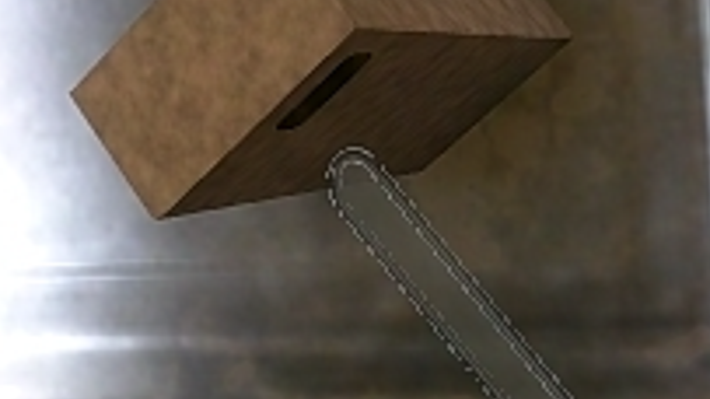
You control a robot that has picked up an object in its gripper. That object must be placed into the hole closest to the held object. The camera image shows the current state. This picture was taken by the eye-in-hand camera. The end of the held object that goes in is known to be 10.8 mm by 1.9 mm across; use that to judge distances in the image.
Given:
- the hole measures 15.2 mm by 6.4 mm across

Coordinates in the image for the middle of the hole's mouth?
(323, 92)
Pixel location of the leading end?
(334, 158)
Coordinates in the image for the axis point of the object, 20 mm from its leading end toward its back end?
(440, 283)
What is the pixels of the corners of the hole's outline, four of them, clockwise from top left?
(270, 131), (351, 52), (377, 53), (298, 128)
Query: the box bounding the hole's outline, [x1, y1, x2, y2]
[270, 52, 377, 131]
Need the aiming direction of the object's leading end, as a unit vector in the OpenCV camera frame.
[-0.65, -0.75, 0.13]
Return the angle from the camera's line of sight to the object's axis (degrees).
75
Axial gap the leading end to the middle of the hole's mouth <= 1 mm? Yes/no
No
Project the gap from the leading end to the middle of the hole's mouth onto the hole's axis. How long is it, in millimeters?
8.2 mm
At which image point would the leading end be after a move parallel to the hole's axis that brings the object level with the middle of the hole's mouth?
(297, 105)
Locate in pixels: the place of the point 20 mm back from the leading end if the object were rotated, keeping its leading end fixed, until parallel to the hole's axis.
(428, 291)
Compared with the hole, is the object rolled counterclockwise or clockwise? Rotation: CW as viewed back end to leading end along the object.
Counterclockwise
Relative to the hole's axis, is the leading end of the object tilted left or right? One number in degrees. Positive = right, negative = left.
-5
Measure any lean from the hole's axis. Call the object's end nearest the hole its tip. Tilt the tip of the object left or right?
Right
